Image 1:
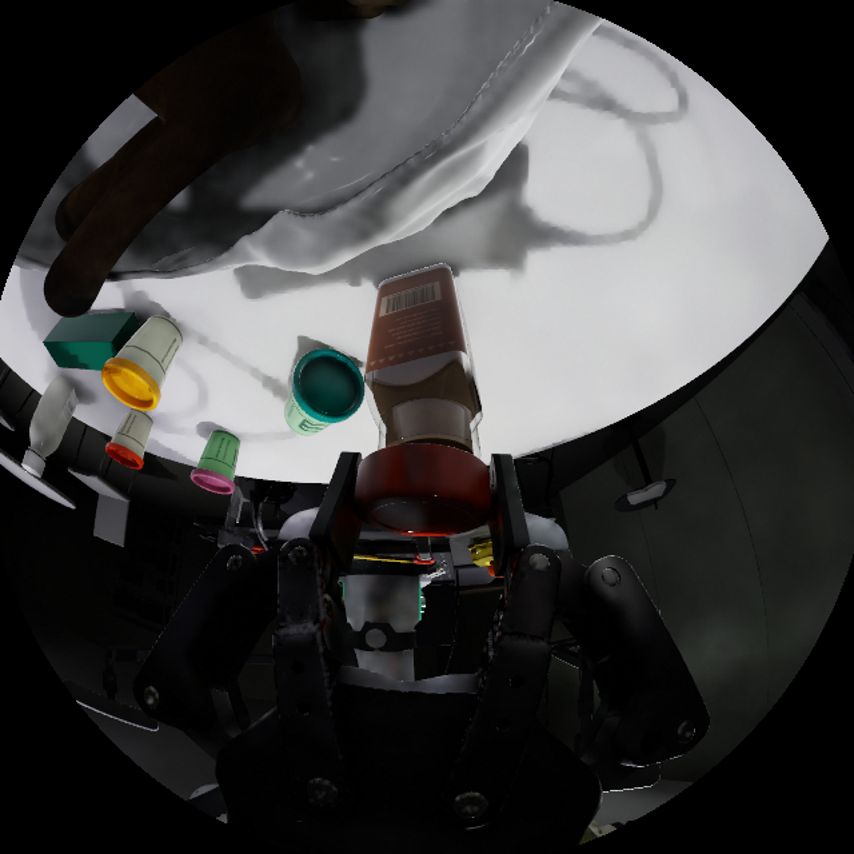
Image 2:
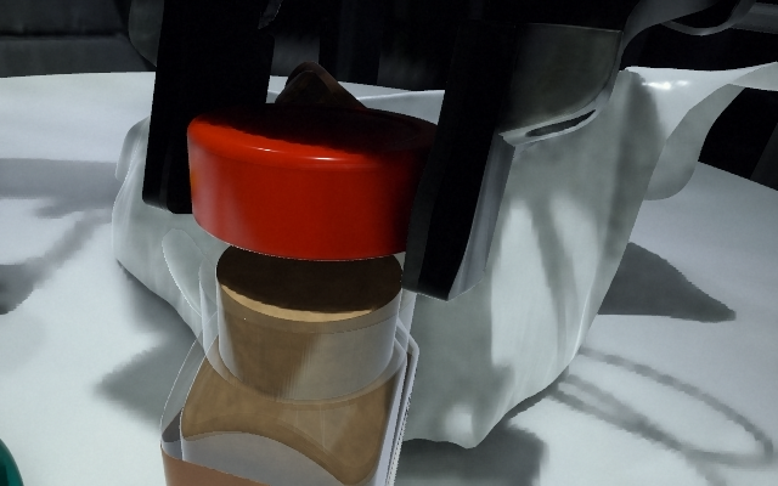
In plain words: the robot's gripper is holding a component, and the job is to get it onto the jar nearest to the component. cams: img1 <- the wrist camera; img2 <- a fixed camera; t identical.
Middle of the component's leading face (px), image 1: (423, 477)
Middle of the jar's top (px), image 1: (429, 461)
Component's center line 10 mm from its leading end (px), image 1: (422, 504)
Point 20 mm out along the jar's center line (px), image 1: (431, 513)
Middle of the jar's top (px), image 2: (312, 265)
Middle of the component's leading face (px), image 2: (324, 207)
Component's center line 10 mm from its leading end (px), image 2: (325, 153)
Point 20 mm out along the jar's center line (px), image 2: (318, 158)
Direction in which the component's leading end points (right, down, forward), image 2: [-0.08, 0.91, 0.41]
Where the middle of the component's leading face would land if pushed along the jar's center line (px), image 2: (321, 249)
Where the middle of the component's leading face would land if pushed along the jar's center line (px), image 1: (422, 454)
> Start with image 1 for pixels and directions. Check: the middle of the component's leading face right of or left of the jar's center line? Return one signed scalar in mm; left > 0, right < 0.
+2
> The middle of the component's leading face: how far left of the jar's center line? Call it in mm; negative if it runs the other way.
+2
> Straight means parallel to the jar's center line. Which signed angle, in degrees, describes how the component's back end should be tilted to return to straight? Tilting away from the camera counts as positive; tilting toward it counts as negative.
+2°
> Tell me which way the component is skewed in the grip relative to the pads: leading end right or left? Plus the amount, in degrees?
0°
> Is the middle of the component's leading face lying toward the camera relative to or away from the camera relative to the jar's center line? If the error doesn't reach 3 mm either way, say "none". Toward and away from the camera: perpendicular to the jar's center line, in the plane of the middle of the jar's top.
Toward
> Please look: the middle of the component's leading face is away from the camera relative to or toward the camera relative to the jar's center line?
Toward
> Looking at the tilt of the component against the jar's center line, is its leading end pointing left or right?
Right
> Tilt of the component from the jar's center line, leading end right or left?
Right
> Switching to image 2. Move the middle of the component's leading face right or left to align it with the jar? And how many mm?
1 mm left
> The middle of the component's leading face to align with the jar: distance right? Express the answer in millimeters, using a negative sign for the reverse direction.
-1
